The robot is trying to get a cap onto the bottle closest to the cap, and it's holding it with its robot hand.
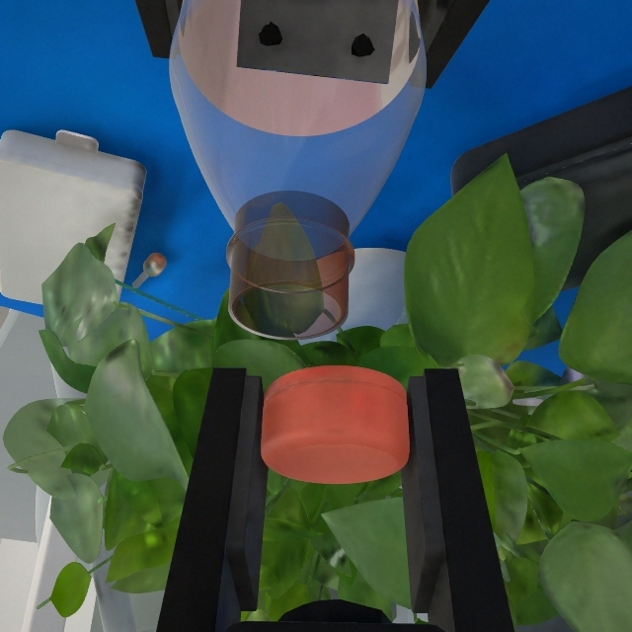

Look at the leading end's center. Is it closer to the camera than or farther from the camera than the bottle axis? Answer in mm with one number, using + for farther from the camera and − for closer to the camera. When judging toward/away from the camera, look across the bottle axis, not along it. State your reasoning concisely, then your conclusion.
Leading end at [335, 395], bottle at [288, 312]
Gap along the axis ≈ 15.5 mm
Pushed straight on, it lands at [335, 330]
Its miss has a component of 16.1 px farther from the camera
Scale that way ≈ 2.26 px/mm
Offset = 16.1 / 2.26 = 7.1 mm
=> 7.1
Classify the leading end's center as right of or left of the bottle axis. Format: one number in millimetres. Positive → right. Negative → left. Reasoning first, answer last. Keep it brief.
Leading end at [335, 395], bottle at [288, 312]
Gap along the axis ≈ 15.5 mm
Pushed straight on, it lands at [335, 330]
Its miss has a component of 47.9 px right
Scale that way ≈ 4.63 px/mm
Offset = 47.9 / 4.63 = 10.3 mm
=> 10.3
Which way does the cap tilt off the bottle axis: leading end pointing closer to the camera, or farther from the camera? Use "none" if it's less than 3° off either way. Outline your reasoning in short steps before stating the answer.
Leading end at [335, 395]
10 mm back along its center line: [335, 441]
If it were straight, that would be at [334, 441]
The difference has a component of 0.2 px closer to the camera
At about 1.67 px/mm, that's 0.2 / 1.67 = 0.1 mm
Its back end leans asin(0.1 / 10) = 1° that way, so its leading end points farther from the camera
=> none
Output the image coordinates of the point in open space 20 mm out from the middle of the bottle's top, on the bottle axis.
[283, 400]
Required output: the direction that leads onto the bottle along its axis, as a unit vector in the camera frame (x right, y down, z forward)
[0.02, -0.87, 0.50]
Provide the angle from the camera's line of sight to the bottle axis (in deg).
60°
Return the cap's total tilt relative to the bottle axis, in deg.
1°
